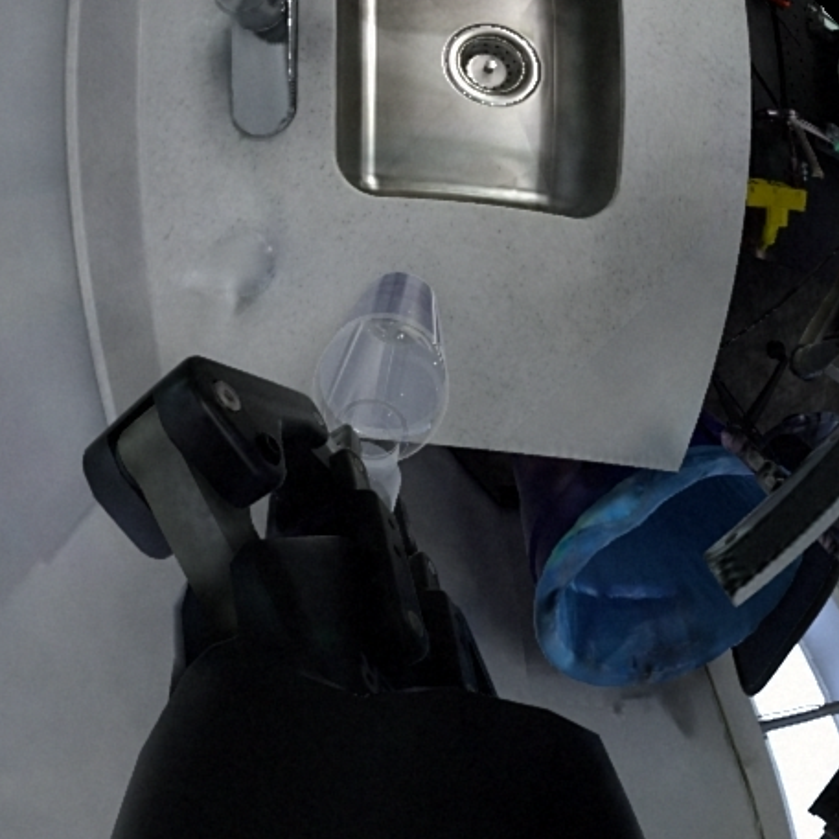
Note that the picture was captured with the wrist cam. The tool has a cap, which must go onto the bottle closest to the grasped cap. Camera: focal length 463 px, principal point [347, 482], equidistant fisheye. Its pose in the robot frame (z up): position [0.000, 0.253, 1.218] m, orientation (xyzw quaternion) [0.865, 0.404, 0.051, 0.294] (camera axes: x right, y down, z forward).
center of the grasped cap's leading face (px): [361, 475]
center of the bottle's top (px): [370, 435]
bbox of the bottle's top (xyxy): [332, 399, 409, 467]
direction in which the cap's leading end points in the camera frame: [0.26, -0.56, 0.79]
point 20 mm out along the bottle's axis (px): [365, 458]
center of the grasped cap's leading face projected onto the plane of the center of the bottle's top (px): [370, 435]
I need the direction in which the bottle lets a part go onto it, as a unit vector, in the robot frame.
[0.00, 0.00, -1.00]
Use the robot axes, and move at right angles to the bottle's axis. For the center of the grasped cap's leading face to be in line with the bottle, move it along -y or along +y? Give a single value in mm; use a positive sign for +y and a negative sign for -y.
0
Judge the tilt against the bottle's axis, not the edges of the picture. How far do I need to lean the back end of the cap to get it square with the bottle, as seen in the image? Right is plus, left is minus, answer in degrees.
5.9°
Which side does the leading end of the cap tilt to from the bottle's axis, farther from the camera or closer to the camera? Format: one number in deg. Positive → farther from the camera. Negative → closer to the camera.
-3.0
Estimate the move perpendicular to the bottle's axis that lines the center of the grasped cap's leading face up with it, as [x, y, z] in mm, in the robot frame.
[-0.2, -0.1, 0.0]
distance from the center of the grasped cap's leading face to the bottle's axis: 0 mm
